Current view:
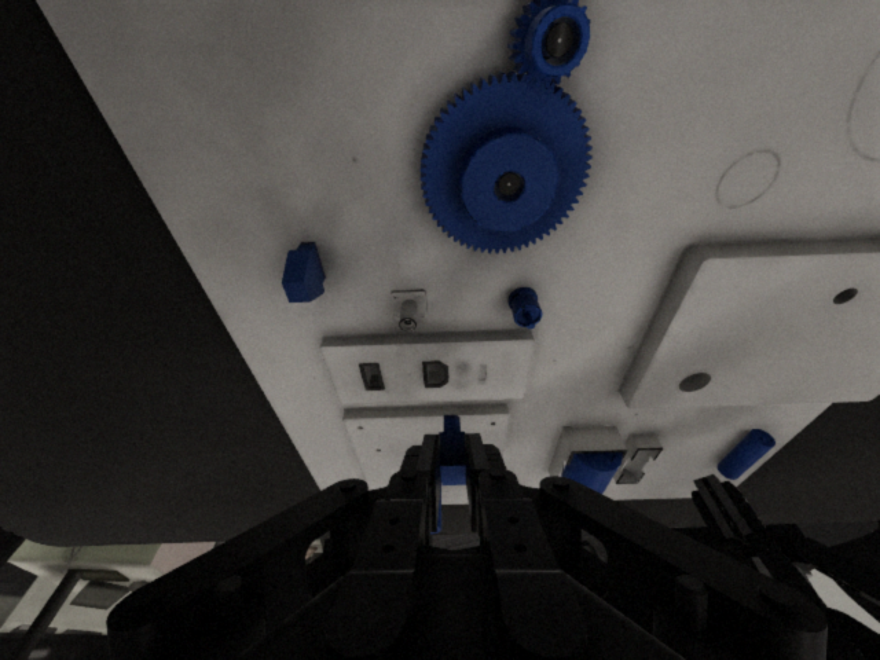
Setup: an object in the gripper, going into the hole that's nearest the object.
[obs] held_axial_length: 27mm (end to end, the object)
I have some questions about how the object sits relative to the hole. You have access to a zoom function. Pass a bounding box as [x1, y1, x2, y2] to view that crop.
[370, 320, 530, 480]
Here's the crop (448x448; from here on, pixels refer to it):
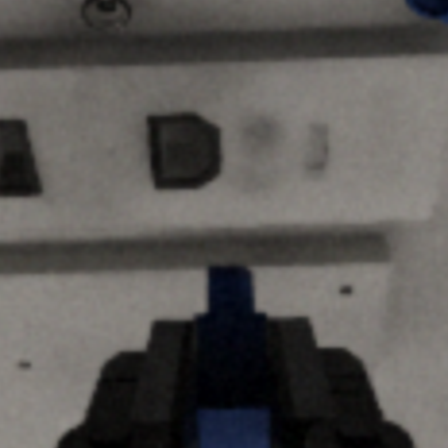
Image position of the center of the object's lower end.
(231, 289)
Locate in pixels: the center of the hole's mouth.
(185, 153)
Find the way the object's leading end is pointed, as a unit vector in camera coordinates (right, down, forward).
[0.00, -0.70, 0.71]
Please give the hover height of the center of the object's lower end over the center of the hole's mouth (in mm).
33.4
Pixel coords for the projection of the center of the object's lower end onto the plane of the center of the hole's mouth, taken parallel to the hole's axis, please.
(225, 151)
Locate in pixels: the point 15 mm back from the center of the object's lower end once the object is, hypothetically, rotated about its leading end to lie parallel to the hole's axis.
(235, 365)
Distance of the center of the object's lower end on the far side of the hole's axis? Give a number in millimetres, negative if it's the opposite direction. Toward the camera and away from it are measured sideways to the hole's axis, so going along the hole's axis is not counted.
-0.2
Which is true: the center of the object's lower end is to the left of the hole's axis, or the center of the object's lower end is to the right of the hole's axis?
right
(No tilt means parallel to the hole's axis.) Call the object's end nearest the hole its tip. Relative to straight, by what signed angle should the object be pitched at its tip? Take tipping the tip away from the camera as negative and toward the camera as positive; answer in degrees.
-4°
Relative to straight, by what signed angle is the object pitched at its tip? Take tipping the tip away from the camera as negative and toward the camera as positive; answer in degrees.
+4°
